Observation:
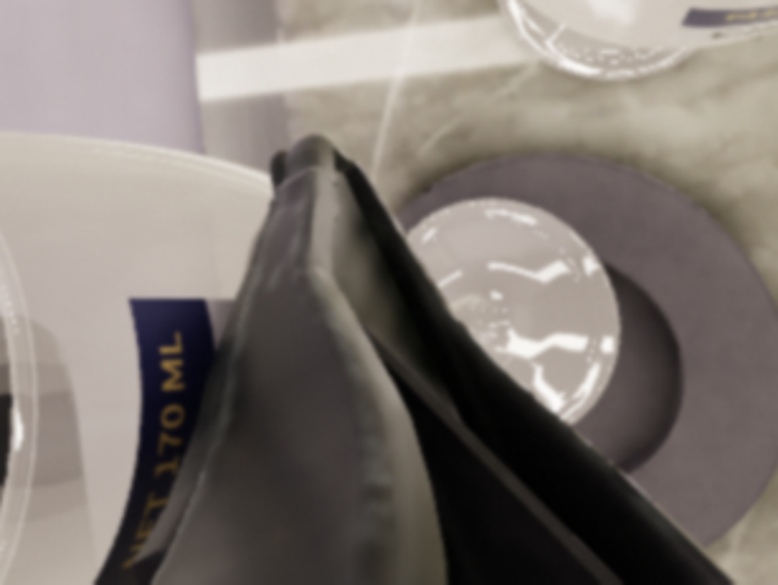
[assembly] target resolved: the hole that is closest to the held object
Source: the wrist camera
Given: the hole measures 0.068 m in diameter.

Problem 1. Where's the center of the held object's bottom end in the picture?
(492, 318)

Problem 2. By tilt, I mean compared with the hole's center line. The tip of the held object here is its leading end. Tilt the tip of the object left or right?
Left

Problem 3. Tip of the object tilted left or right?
Right

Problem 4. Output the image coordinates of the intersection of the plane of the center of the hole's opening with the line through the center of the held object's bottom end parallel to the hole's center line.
(494, 310)

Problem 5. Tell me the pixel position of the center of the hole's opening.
(551, 369)

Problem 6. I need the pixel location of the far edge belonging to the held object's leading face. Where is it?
(469, 437)

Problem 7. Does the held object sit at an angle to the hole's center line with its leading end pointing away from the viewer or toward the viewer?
away

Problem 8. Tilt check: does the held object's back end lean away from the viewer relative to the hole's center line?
no

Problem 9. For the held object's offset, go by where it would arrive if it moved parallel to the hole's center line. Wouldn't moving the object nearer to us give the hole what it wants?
No

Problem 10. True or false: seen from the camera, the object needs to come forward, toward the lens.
False

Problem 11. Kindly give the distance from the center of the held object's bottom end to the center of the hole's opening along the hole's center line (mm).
9 mm

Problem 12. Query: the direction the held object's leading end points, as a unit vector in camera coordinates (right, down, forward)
[0.49, 0.17, 0.86]
